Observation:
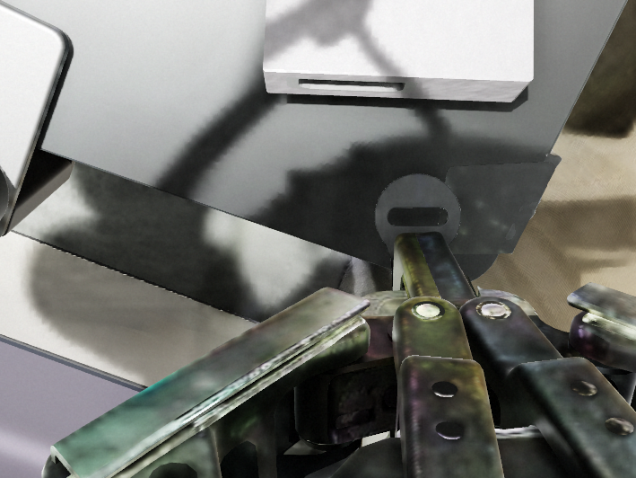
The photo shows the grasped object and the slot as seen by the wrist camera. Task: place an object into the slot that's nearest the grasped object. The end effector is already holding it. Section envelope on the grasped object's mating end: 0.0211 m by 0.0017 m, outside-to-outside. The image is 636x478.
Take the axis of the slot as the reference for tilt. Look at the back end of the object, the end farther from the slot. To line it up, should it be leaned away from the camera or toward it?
Toward it
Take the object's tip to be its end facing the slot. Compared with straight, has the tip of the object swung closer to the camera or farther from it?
closer
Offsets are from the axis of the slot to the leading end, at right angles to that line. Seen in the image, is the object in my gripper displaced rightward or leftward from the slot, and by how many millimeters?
Rightward, 17.1 mm
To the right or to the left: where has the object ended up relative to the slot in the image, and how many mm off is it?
To the right, 17.1 mm
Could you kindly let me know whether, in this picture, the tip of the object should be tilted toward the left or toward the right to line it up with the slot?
The tip should be tilted toward the right.
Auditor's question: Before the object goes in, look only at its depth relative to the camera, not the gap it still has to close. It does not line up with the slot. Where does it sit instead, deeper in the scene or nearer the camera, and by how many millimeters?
Deeper in the scene, 4.8 mm
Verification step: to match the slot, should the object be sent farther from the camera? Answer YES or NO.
NO
